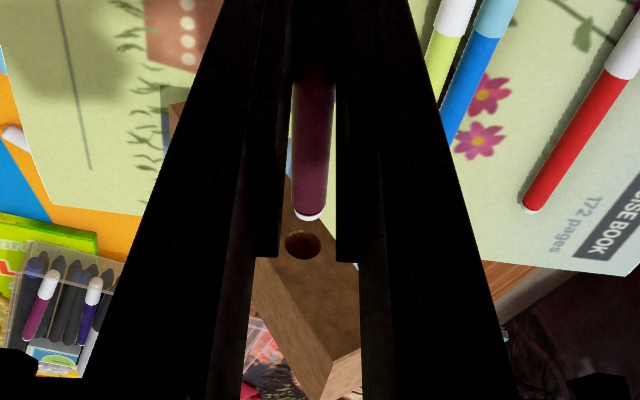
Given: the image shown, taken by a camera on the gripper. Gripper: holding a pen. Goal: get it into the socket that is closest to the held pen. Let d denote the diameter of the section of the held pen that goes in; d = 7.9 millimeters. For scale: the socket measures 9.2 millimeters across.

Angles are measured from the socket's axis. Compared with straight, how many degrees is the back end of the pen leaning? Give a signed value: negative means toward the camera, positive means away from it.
-6°
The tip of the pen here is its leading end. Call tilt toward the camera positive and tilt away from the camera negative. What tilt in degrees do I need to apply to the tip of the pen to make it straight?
+6°
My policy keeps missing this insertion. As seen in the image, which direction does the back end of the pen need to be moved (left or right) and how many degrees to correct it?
Right, 6 degrees
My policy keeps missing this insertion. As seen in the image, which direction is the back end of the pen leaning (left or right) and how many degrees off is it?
Left, 6 degrees
